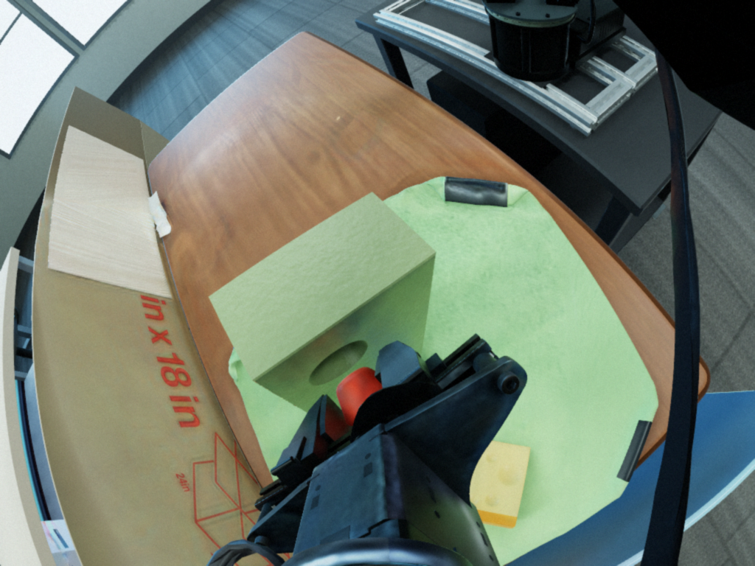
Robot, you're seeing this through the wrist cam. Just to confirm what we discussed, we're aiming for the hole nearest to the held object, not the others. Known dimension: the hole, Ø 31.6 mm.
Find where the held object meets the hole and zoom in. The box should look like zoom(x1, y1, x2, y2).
zoom(270, 280, 390, 400)
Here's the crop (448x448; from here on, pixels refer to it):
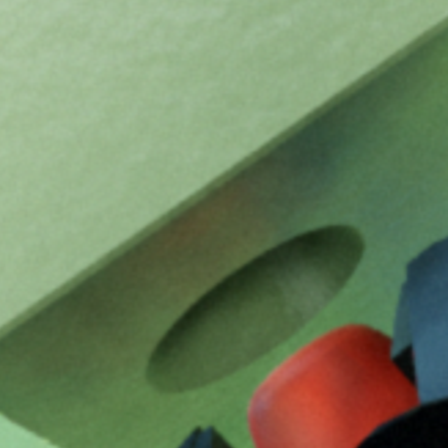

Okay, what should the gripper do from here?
Tilt the held object's back end 14° to the near side, pivoting on its leading end. Shift the held object 9.6 mm to the far side. Then slide it straight in.
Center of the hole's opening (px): (257, 312)
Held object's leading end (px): (293, 354)
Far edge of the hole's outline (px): (281, 344)
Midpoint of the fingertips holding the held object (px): (367, 411)
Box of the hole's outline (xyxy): [145, 224, 364, 393]
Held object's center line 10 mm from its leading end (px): (350, 425)
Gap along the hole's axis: 9.7 mm
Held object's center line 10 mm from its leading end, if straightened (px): (347, 425)
